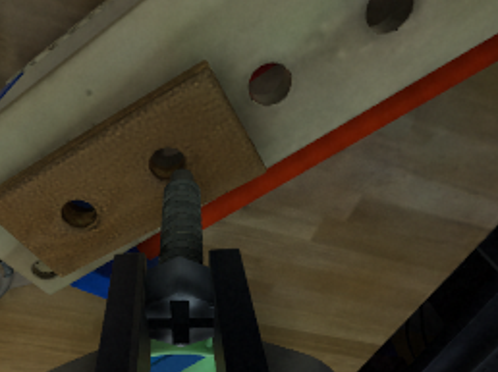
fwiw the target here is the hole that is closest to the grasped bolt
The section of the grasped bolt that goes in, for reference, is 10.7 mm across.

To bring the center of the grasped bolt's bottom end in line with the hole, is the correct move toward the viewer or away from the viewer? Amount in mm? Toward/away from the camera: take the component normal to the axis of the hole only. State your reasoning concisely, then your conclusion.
Leading end at [182, 177], hole at [167, 164]
Gap along the axis ≈ 7.9 mm
Pushed straight in, it lands at [180, 164]
Its miss has a component of 1.1 px away from the viewer
Scale that way ≈ 2.65 px/mm
Offset = 1.1 / 2.65 = 0.4 mm
Answer: toward, 0.4 mm
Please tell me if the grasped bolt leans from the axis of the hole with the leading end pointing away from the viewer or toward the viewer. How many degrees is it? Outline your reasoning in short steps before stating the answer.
Leading end at [182, 177]
50 mm back along its center line: [180, 318]
If it were straight, that would be at [195, 304]
The difference has a component of 13.8 px away from the viewer
At about 3.15 px/mm, that's 13.8 / 3.15 = 4.4 mm
Its back end leans asin(4.4 / 50) = 5° that way, so its leading end points toward the viewer
Answer: toward, 5°
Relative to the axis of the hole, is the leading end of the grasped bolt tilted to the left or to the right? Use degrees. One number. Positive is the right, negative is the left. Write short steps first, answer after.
Leading end at [182, 177]
50 mm back along its center line: [180, 318]
If it were straight, that would be at [195, 304]
The difference has a component of 16.3 px to the left
At about 4.77 px/mm, that's 16.3 / 4.77 = 3.4 mm
Its back end leans asin(3.4 / 50) = 4° that way, so its leading end points to the right
Answer: 4
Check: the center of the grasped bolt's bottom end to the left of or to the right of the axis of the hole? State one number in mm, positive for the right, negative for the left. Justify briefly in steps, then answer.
Leading end at [182, 177], hole at [167, 164]
Gap along the axis ≈ 7.9 mm
Pushed straight in, it lands at [180, 164]
Its miss has a component of 13.0 px to the right
Scale that way ≈ 3.06 px/mm
Offset = 13.0 / 3.06 = 4.2 mm
Answer: 4.2
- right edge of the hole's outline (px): [186, 163]
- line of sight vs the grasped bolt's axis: 37°
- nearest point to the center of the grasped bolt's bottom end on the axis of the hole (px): [168, 177]
